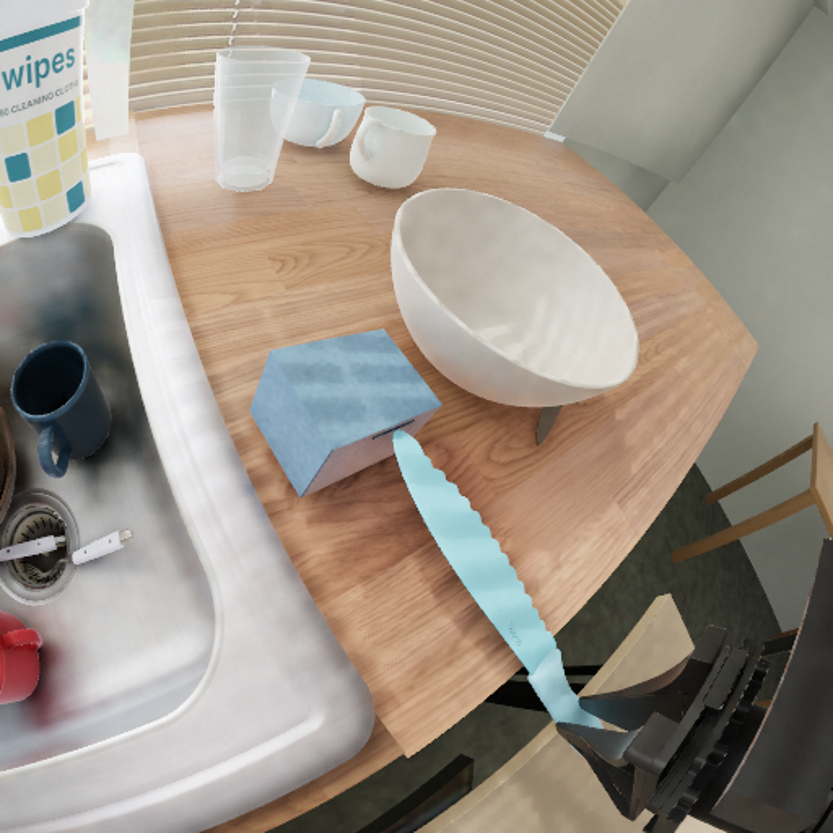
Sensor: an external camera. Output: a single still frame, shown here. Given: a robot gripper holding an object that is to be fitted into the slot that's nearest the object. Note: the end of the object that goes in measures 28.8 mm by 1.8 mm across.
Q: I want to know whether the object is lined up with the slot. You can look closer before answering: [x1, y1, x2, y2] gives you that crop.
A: [290, 380, 530, 620]
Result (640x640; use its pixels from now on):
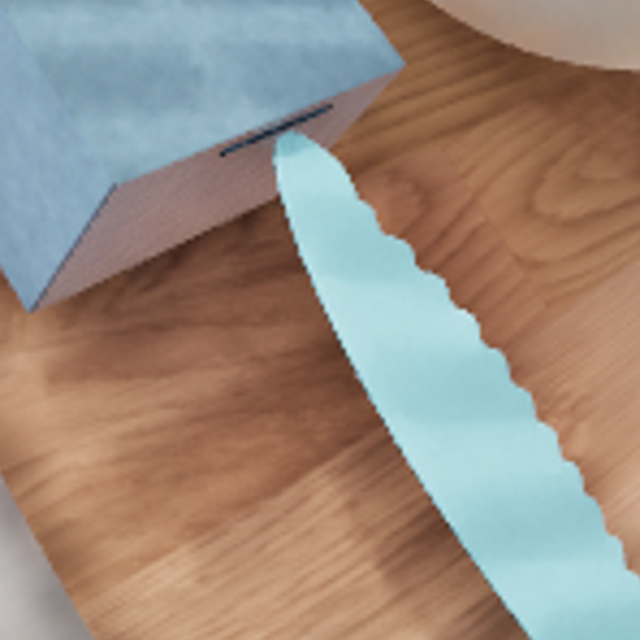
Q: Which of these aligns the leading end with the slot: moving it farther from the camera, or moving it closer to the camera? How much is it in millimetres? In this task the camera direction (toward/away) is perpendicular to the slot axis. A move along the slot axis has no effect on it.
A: Hard to tell from this view: probably between 10.0 mm closer and 4.0 mm farther. I'd look again from closer, or from another side.
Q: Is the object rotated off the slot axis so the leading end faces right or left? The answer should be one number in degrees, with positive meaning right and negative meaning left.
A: 5
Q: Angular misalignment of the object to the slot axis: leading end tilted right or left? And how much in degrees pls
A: 5 degrees right
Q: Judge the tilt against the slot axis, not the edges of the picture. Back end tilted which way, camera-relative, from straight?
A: Away from the camera.
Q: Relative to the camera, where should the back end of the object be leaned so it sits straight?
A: Toward the camera
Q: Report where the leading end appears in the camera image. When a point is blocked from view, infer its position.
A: [282, 134]
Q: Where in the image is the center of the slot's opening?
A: [279, 128]
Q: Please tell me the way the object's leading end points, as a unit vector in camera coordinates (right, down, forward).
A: [-0.51, -0.86, 0.01]
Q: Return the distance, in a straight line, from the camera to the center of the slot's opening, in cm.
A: 20.0 cm
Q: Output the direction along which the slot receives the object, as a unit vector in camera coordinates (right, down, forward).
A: [-0.58, -0.78, 0.23]
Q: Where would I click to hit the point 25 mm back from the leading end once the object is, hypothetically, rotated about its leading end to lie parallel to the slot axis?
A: [362, 245]
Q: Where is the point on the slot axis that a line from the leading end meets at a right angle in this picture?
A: [283, 133]
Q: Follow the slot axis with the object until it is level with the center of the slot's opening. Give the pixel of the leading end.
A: [279, 129]
